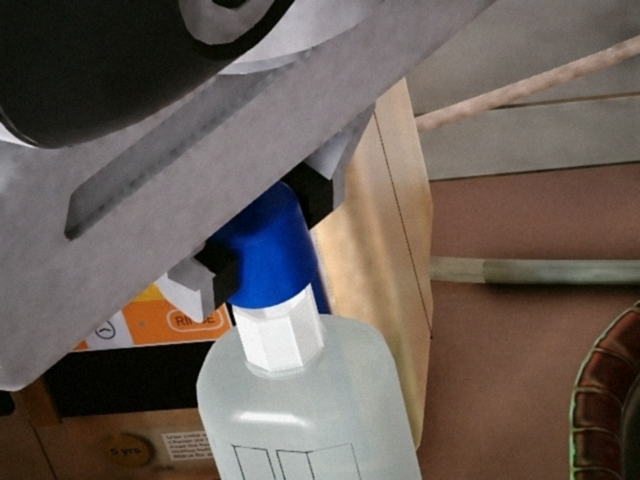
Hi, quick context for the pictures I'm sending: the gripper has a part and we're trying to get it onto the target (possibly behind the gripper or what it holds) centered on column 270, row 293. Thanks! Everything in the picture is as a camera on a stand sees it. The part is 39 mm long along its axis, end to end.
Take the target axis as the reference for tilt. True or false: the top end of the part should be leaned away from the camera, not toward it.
False

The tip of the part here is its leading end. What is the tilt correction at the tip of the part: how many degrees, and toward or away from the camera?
2° away from the camera

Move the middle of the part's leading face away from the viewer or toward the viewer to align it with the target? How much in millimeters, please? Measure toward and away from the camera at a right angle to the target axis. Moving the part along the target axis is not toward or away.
Toward, 4.0 mm

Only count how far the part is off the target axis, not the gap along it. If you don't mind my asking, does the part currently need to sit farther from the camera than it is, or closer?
closer

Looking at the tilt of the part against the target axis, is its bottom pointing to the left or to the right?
Right

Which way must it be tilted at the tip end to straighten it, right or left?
left

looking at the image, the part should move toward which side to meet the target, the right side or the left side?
the left side

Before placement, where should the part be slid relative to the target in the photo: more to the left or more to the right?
It should be slid more to the left.
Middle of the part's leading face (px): [268, 274]
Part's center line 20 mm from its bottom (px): [248, 220]
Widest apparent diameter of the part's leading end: 104 px
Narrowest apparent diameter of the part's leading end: 64 px
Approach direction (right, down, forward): [0.19, 0.74, 0.64]
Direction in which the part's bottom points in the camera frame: [0.26, 0.75, 0.61]
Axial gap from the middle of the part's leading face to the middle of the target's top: 3.3 mm
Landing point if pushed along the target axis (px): [271, 283]
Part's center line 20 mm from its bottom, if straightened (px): [253, 221]
